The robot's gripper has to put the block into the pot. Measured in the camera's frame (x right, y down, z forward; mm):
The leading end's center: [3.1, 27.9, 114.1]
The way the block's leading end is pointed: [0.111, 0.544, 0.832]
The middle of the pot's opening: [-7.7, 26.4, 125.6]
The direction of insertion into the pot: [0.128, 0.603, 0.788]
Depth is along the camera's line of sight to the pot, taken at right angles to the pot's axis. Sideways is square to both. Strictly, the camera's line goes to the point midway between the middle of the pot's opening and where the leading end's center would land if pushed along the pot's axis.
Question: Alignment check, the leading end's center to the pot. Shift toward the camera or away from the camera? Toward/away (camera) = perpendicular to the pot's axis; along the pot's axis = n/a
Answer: Away
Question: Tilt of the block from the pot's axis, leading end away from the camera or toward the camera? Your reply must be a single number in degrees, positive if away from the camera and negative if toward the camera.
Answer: 4
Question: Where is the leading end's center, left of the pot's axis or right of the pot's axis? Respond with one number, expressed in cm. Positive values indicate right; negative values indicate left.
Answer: 0.9
